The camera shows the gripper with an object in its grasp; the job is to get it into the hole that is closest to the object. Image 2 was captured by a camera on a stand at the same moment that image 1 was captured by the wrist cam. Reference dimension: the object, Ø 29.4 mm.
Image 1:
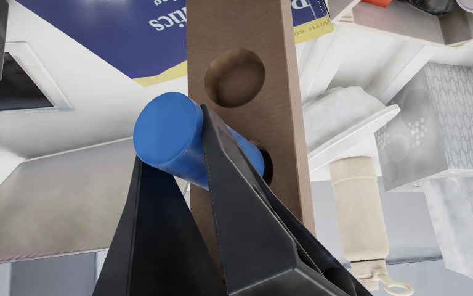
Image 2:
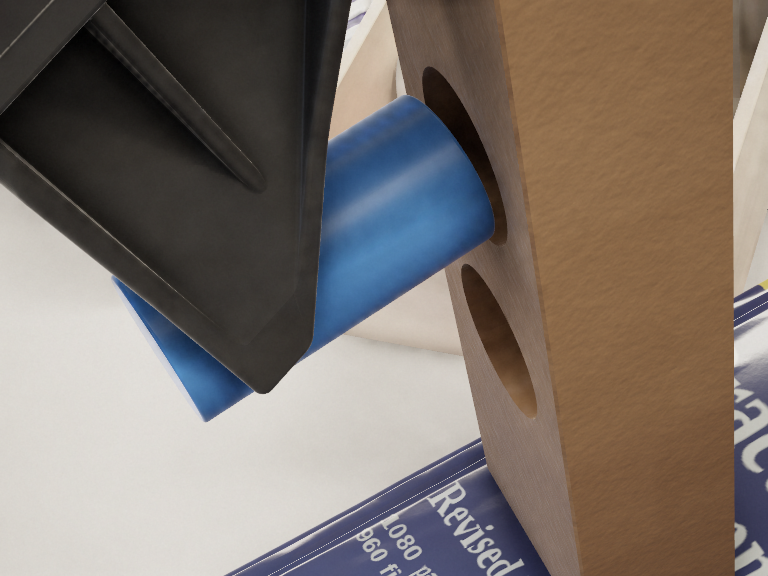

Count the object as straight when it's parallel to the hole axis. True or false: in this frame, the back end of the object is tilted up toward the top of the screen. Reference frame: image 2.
False

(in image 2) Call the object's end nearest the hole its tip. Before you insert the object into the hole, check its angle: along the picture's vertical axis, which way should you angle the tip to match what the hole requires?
Down

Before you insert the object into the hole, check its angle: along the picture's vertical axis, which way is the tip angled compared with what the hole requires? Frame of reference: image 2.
Up

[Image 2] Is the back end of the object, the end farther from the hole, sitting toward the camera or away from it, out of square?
Toward the camera

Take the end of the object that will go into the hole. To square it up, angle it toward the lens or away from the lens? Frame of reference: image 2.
Toward the lens
